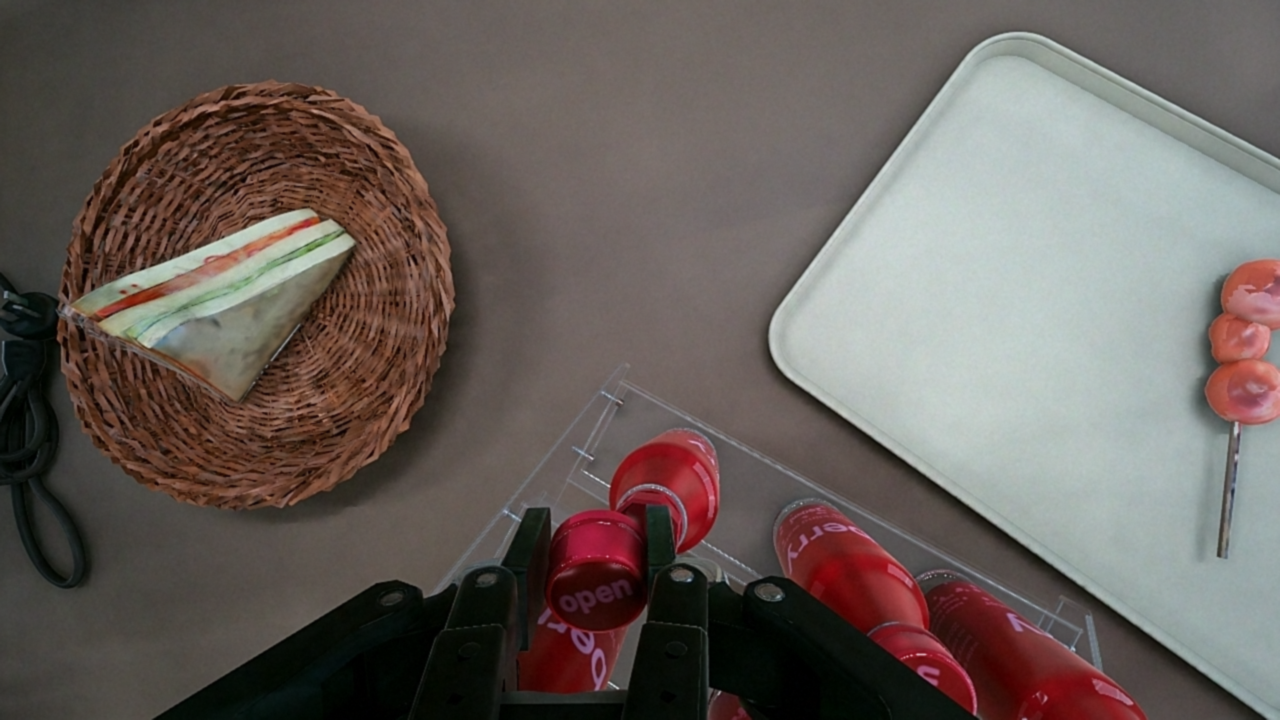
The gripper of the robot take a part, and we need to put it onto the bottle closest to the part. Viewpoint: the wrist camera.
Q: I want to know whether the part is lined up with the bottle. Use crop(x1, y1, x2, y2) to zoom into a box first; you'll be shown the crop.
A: crop(530, 440, 730, 640)
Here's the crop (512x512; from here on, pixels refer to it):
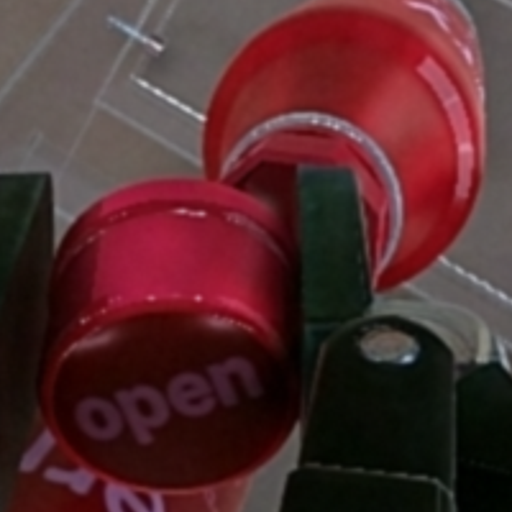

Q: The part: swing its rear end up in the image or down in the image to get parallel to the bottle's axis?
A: Up

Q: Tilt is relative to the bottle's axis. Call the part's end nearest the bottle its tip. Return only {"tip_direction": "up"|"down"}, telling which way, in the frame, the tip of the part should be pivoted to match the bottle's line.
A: {"tip_direction": "down"}

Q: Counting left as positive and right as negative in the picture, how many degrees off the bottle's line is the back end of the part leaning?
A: -9.0°

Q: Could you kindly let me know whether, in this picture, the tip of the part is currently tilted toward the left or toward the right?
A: The tip is tilted toward the left.

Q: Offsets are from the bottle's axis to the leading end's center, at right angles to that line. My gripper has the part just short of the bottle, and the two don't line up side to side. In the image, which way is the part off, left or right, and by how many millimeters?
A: Left, 10 mm

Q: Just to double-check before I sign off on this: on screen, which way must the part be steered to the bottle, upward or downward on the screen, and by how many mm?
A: Upward, 1 mm

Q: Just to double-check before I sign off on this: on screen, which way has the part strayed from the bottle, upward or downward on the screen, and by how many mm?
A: Downward, 1 mm

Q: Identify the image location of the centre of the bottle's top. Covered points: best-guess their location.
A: (287, 242)

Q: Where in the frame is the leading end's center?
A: (179, 281)

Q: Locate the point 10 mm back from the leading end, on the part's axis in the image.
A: (174, 348)

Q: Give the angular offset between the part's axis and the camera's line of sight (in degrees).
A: 42.4°

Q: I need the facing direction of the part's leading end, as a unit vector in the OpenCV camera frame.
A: [-0.02, -0.37, 0.93]

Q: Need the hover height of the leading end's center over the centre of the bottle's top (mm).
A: 16 mm

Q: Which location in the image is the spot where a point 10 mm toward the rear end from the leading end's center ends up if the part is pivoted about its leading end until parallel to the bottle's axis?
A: (158, 307)

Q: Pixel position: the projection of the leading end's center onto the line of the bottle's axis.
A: (267, 277)

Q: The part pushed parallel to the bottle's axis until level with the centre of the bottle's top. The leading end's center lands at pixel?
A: (207, 246)
